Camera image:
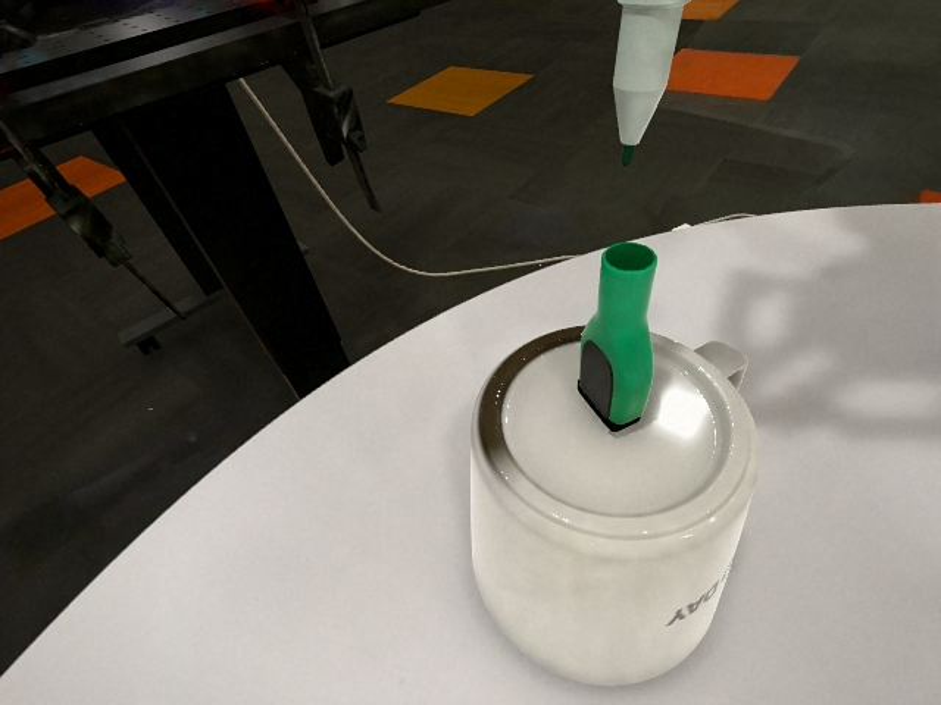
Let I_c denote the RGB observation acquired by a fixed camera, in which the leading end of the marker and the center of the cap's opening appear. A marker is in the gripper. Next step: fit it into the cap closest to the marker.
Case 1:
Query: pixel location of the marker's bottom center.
(624, 170)

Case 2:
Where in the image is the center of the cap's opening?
(629, 256)

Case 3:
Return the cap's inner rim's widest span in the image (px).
49 px

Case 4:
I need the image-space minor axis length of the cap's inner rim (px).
27 px

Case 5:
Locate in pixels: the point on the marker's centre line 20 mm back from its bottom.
(647, 40)

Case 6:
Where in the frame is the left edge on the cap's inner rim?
(605, 255)

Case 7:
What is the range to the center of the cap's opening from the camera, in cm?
10.4 cm

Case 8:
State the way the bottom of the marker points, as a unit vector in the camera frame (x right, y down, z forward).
[0.05, 0.74, 0.68]

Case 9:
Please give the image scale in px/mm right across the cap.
5.2

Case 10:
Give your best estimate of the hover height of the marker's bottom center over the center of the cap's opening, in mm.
16.8 mm

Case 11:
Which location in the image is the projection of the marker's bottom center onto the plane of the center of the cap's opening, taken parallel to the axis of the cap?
(615, 249)

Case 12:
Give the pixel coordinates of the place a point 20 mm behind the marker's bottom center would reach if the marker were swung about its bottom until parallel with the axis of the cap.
(639, 43)

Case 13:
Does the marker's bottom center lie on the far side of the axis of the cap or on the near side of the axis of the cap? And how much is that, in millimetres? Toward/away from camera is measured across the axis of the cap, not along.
far side, 2.2 mm

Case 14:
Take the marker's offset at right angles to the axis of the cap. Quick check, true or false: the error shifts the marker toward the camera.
False

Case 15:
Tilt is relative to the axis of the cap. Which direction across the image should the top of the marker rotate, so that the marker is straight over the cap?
Left

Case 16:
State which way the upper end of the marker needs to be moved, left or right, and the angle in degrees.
Left, 3 degrees

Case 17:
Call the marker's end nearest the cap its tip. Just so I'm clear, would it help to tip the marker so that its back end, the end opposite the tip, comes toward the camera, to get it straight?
Yes

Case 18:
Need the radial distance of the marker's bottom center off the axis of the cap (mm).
3.5 mm
